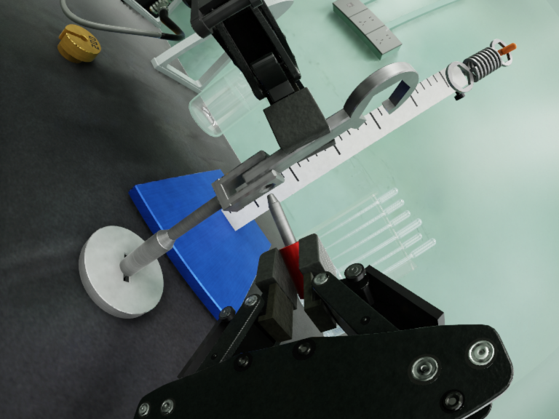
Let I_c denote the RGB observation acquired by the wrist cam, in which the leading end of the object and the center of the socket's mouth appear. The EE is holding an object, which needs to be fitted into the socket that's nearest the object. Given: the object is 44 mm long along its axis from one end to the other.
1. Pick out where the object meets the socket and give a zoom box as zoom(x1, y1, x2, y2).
zoom(230, 150, 350, 270)
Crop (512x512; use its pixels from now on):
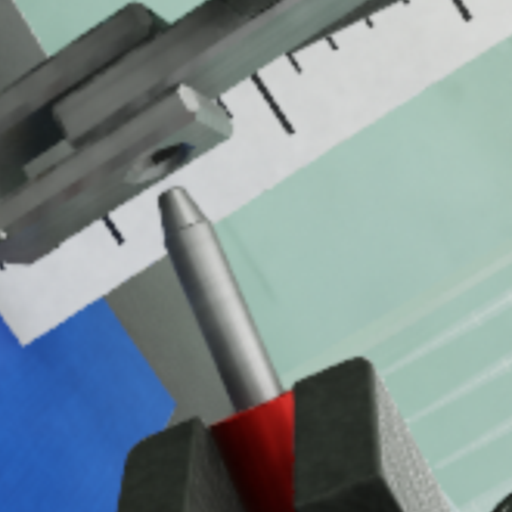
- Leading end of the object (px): x=169, y=190
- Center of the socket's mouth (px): x=158, y=162
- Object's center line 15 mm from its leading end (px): x=232, y=336
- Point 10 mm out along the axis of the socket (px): x=207, y=255
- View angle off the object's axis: 79°
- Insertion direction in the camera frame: [-0.46, -0.87, 0.21]
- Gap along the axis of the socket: 2 mm
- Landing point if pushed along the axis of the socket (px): x=159, y=171
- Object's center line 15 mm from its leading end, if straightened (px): x=242, y=330

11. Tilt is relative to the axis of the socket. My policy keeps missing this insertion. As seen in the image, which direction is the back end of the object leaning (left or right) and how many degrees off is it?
Left, 4 degrees

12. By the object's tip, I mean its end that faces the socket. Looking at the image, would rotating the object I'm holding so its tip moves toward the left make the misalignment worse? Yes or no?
No
